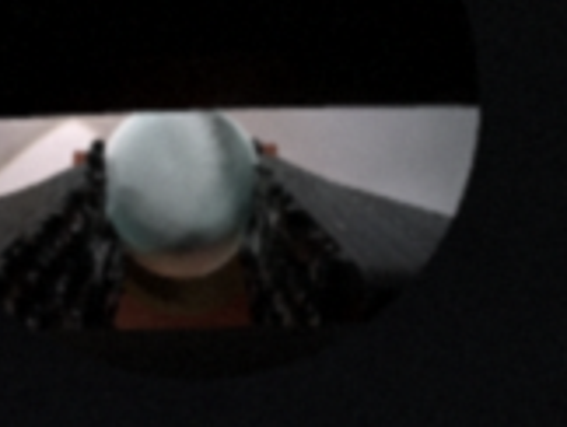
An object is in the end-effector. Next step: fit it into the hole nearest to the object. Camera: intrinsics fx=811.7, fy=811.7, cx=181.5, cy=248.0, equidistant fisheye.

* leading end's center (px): (182, 211)
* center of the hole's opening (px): (184, 237)
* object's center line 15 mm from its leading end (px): (180, 190)
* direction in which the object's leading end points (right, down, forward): [0.02, 0.17, 0.99]
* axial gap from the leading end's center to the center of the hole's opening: 7 mm
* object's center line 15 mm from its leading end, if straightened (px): (180, 169)
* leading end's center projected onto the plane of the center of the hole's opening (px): (182, 227)
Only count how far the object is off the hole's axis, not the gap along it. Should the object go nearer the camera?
Yes
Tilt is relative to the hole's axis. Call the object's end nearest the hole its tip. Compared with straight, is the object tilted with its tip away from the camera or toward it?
It's tilted with its tip away from the camera.
